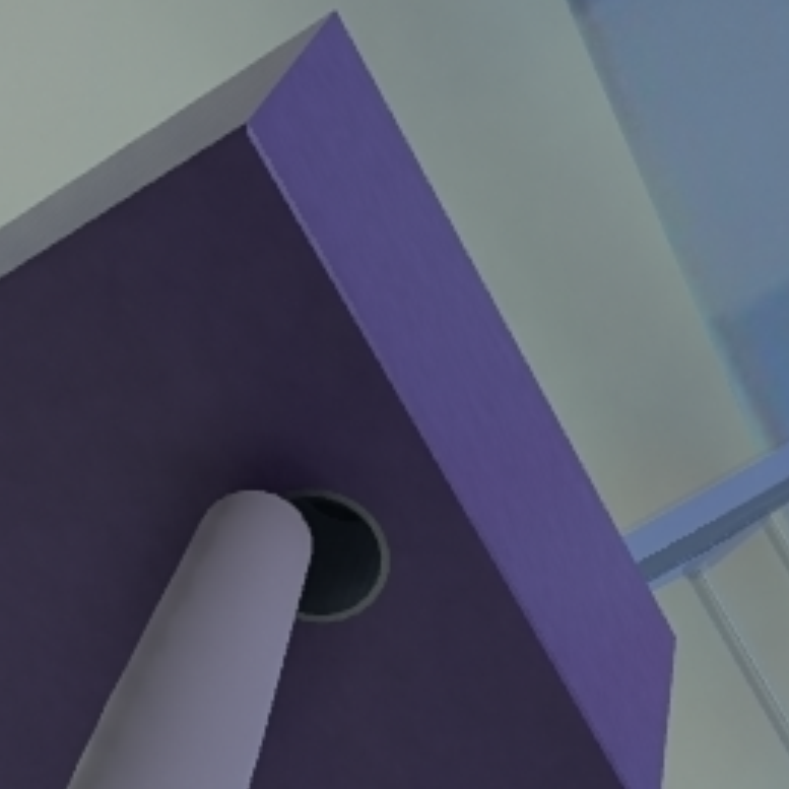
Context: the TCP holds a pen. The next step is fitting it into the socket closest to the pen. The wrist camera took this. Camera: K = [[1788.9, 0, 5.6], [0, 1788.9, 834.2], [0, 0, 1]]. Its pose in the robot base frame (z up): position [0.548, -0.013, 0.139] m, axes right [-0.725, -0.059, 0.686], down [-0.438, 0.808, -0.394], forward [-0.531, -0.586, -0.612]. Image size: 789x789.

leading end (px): (257, 534)
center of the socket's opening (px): (314, 557)
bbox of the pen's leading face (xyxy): [205, 484, 311, 582]
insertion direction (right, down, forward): [0.33, -0.58, 0.74]
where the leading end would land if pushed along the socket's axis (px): (265, 519)
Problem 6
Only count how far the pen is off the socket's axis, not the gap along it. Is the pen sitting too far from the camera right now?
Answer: No
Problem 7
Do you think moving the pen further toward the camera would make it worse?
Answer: Yes
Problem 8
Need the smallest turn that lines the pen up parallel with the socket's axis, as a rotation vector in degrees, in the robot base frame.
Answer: [-4, 2, 0]
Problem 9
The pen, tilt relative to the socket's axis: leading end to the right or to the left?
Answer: left
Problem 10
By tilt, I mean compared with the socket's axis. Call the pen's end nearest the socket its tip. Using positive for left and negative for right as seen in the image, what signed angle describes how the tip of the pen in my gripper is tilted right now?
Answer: 2°
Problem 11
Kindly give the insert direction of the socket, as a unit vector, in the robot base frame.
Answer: [-0.37, -0.93, 0.00]
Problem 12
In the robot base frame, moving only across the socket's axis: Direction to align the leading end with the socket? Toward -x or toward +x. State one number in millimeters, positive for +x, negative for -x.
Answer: -5.0
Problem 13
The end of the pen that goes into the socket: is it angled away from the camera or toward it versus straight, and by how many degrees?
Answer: Away from the camera, 4°
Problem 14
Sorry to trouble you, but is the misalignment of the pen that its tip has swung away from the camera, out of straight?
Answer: Yes
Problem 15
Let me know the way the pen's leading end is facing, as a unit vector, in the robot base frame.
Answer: [-0.37, -0.93, -0.07]
